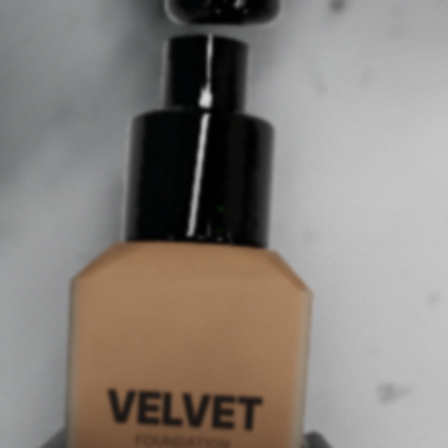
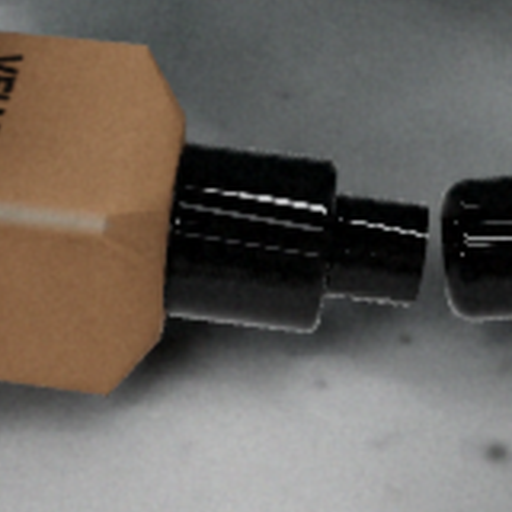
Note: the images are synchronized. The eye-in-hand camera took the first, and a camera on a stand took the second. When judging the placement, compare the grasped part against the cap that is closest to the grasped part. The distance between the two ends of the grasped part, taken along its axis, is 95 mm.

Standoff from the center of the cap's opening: 3 mm
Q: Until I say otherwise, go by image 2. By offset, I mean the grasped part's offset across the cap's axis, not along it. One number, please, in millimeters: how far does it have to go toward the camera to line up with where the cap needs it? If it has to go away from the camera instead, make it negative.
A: +3 mm
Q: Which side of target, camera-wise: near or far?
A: Far.
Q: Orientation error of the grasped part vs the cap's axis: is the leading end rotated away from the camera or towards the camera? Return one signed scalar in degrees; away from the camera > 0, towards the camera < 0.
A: 11
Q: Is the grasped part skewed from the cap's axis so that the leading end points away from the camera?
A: Yes
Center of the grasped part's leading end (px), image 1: [207, 46]
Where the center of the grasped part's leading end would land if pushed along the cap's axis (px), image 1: [207, 24]
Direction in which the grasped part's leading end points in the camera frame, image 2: [0.99, 0.12, -0.04]
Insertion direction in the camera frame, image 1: [0.03, -0.93, -0.37]
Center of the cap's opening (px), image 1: [222, 24]
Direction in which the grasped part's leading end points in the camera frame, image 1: [0.05, -0.99, -0.10]
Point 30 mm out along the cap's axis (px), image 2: [172, 275]
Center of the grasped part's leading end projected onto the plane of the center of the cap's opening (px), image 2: [446, 252]
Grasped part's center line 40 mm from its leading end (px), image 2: [56, 211]
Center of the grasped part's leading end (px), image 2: [419, 255]
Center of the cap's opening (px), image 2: [445, 251]
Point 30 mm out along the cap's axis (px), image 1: [215, 250]
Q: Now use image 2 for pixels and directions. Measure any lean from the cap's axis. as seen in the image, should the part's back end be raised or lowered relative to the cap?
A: it should be lowered.
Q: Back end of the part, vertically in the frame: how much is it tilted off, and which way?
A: 12°, up
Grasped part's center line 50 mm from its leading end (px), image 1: [186, 427]
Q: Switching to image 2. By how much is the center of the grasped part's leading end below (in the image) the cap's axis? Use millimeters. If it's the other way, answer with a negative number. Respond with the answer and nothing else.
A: 0
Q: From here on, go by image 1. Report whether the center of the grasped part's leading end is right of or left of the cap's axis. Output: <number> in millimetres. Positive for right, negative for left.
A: -2
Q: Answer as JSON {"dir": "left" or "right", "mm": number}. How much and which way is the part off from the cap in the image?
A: {"dir": "left", "mm": 2}
